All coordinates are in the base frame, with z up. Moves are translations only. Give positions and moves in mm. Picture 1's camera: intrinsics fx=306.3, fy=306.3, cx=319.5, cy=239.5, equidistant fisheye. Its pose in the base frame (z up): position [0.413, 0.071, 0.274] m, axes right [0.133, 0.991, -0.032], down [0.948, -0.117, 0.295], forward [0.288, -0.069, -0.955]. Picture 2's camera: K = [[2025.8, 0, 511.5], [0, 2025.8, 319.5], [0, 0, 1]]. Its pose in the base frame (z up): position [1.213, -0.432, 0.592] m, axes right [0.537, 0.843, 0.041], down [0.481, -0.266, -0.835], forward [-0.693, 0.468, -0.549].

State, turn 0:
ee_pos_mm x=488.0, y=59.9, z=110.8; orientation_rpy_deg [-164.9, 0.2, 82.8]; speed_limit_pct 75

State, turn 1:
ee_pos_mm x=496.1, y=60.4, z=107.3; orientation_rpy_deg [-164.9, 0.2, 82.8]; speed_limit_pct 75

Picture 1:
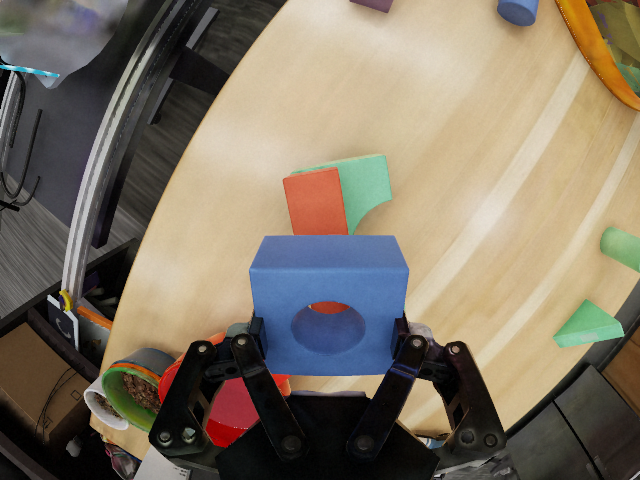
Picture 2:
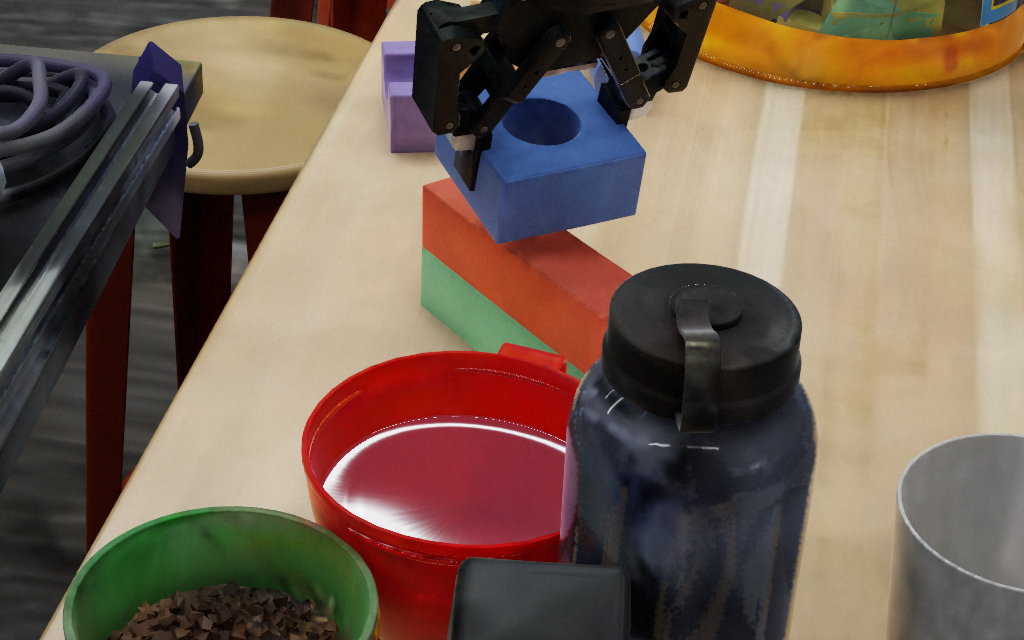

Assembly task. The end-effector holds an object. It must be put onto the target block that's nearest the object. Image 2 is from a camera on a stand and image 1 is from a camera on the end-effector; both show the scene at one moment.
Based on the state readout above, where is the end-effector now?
x=496.1, y=60.4, z=107.3
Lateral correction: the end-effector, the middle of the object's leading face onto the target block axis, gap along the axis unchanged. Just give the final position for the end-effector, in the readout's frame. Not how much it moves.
x=501.5, y=60.2, z=107.3
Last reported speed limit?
75%
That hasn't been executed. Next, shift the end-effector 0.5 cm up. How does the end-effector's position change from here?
x=0.0, y=0.0, z=5.0
